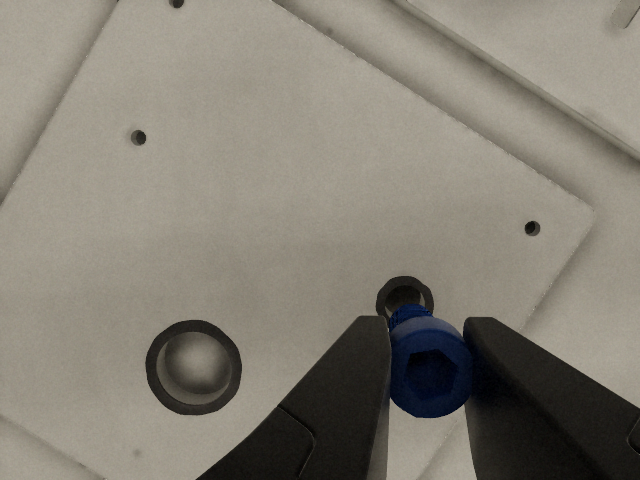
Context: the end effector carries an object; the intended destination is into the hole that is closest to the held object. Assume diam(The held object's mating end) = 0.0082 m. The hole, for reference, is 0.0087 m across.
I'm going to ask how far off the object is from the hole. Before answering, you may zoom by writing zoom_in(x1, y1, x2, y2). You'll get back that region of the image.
zoom_in(280, 210, 480, 410)
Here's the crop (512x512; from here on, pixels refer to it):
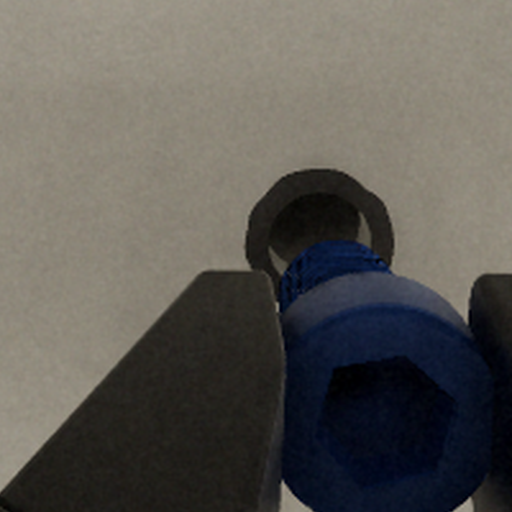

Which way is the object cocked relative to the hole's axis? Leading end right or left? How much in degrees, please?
0.1° left

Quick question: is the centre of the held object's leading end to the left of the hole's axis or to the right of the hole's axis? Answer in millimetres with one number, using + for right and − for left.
-1.5

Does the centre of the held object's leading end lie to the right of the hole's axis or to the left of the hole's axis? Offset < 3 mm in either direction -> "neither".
neither

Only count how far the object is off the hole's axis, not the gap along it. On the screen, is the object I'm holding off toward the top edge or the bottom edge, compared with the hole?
top

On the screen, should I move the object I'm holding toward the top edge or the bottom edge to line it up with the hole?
bottom
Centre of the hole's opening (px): (319,243)
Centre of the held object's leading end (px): (336,296)
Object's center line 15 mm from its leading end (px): (358,353)
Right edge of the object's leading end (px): (397,296)
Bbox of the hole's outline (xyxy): [268, 192, 370, 293]
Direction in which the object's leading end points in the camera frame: [0.03, -0.12, 0.99]

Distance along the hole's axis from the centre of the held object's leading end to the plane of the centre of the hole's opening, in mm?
Can't tell exactly when looking along the axis: about 20 to 38 mm. A look from the side would help.
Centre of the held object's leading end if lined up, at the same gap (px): (357,343)
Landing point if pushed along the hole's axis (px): (302,205)
